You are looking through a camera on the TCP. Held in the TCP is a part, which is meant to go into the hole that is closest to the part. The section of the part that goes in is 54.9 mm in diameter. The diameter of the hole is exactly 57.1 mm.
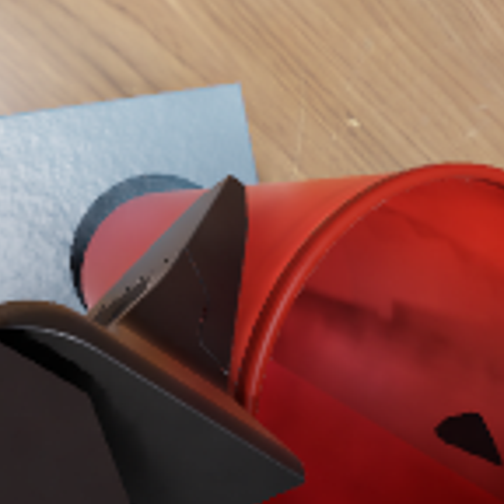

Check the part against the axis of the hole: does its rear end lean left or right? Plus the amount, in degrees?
right, 6°
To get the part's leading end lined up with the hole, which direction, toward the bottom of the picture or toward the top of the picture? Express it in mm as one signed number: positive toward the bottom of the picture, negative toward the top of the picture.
-3.4
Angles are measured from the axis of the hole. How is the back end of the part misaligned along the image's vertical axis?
Tilted down
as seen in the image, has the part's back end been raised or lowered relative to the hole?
it's been lowered.
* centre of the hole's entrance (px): (157, 257)
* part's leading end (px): (160, 270)
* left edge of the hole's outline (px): (70, 260)
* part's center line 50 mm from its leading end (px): (224, 299)
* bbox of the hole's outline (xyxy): [70, 174, 236, 342]
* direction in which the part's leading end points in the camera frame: [-0.49, -0.01, 0.87]
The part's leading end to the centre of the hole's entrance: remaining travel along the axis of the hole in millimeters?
Can't tell exactly when looking along the axis: about 0 to 19 mm. A side view would settle it.
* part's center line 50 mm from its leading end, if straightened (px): (205, 287)
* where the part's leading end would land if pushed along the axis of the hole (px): (154, 267)
